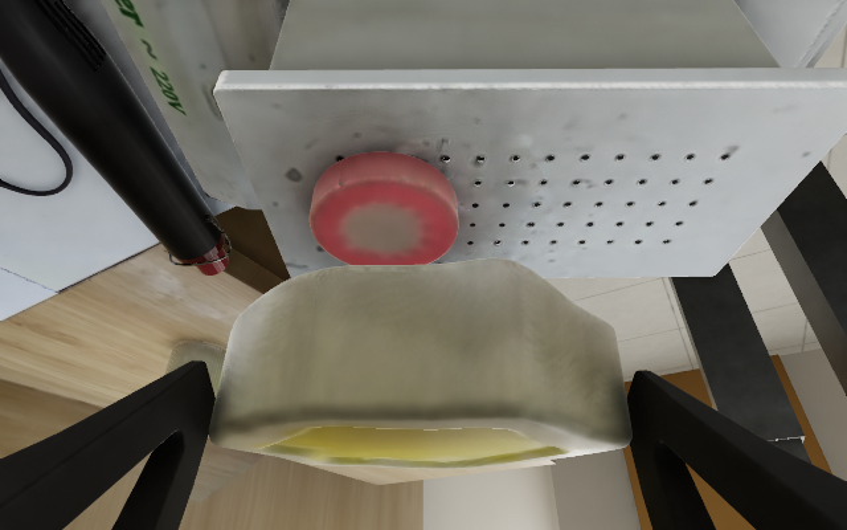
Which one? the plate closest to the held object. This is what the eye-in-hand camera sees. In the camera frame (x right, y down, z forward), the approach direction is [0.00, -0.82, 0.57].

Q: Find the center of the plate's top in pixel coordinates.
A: [521, 204]
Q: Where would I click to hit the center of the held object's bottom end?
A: [421, 332]
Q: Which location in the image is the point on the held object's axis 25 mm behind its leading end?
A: [420, 432]
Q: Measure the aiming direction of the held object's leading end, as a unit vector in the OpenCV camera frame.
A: [0.01, -0.88, 0.47]
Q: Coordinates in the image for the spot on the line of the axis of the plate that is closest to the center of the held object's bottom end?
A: [541, 333]
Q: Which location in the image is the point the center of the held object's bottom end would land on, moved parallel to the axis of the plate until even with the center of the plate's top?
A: [421, 203]
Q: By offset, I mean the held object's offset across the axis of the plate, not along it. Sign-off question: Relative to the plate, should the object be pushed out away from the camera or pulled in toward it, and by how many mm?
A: Out away from the camera, 5.1 mm
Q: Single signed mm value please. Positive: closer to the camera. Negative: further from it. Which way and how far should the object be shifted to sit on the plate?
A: -5.1
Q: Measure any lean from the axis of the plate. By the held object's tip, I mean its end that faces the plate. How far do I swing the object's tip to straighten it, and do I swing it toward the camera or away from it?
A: 6°, away from the camera
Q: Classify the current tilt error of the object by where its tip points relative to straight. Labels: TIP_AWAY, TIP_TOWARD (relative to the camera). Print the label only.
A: TIP_TOWARD
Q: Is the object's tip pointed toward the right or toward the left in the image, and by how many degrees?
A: Toward the right, 2°
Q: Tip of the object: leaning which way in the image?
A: Right
